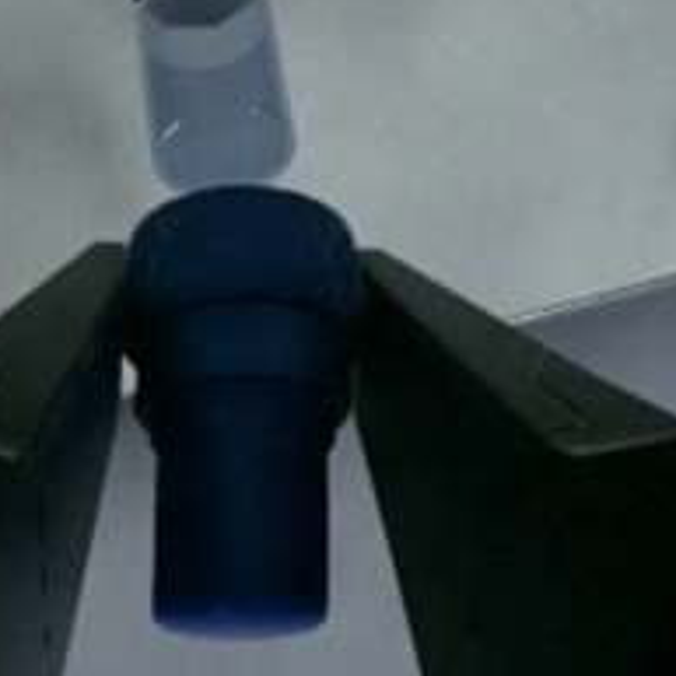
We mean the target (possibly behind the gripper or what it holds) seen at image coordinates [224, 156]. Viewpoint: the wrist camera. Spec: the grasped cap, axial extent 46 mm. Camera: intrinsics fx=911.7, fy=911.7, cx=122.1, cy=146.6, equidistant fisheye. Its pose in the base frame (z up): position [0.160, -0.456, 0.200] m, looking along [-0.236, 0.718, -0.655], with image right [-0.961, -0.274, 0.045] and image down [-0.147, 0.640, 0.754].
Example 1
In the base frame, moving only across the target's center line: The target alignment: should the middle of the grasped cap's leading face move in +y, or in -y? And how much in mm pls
4 mm +y

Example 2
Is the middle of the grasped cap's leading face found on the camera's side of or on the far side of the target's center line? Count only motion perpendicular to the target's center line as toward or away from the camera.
Camera's side

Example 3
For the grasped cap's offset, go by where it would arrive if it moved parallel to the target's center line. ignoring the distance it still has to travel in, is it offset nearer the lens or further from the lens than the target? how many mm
nearer the lens, 4 mm

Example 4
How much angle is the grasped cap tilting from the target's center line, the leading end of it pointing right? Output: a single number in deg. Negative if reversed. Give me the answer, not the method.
6

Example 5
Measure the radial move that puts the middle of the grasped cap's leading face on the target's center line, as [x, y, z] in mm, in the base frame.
[-1.7, 4.1, 0.0]

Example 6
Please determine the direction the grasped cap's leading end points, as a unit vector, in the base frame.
[-0.10, -0.04, -0.99]

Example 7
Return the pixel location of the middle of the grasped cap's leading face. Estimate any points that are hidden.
(241, 253)

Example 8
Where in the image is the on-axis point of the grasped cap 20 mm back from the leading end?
(242, 403)

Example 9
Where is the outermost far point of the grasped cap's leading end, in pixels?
(249, 310)

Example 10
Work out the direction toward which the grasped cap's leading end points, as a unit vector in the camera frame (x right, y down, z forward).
[0.07, -0.76, 0.65]

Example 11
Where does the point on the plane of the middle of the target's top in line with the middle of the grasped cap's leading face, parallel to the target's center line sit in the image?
(223, 135)
